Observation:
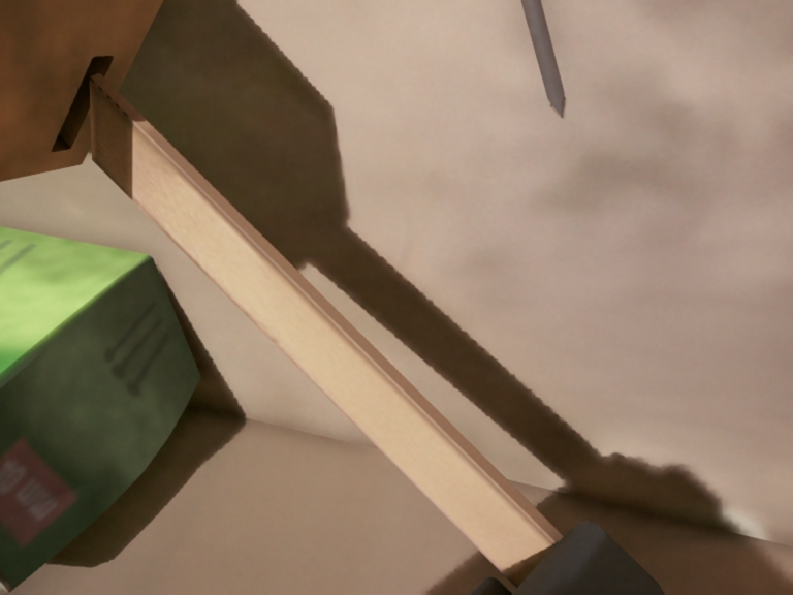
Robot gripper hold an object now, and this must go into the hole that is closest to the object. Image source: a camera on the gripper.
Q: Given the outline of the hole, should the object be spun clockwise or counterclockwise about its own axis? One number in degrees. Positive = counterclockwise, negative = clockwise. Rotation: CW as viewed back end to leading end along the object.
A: -20

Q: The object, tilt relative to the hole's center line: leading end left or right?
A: Left

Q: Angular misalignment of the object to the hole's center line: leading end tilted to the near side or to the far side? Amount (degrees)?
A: 4° to the far side

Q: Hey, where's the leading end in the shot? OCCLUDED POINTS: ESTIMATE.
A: (95, 119)

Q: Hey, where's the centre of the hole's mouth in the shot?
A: (81, 106)

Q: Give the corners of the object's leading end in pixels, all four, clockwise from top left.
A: (88, 77), (100, 72), (101, 154), (90, 159)

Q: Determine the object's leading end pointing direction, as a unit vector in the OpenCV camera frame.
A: [-0.71, -0.70, 0.04]

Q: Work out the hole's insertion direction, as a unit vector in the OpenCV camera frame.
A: [-0.66, -0.75, -0.01]

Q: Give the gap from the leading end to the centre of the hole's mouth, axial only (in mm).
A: 3.1

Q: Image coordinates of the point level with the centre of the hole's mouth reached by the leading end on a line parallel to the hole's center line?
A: (82, 104)

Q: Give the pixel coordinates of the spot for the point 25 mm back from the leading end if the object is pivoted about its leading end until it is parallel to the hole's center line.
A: (201, 240)
